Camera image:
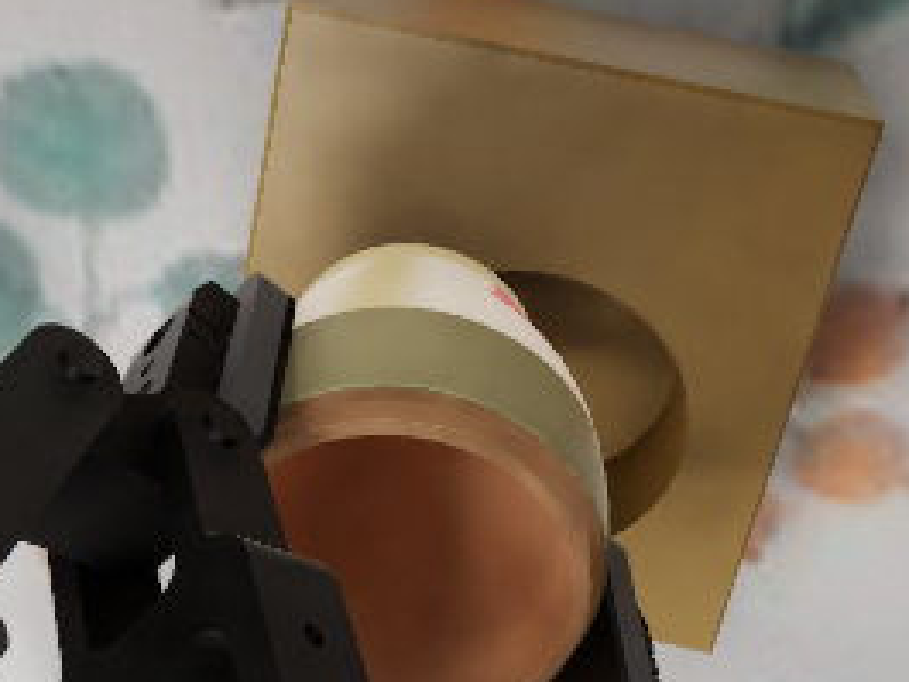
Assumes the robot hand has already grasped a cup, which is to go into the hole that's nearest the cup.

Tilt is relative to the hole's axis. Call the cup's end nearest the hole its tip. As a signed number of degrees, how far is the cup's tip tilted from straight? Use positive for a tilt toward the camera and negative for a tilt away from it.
+2°
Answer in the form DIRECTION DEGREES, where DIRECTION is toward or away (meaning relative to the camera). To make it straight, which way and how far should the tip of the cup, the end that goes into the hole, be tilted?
away 2
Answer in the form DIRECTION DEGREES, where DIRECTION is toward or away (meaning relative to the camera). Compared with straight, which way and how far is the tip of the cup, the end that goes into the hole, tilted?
toward 2
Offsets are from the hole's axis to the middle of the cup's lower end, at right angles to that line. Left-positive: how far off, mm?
19.7 mm
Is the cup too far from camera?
No
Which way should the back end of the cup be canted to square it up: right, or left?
It should be canted left.
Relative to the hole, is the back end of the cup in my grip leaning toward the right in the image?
Yes
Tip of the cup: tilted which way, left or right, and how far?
3° to the left
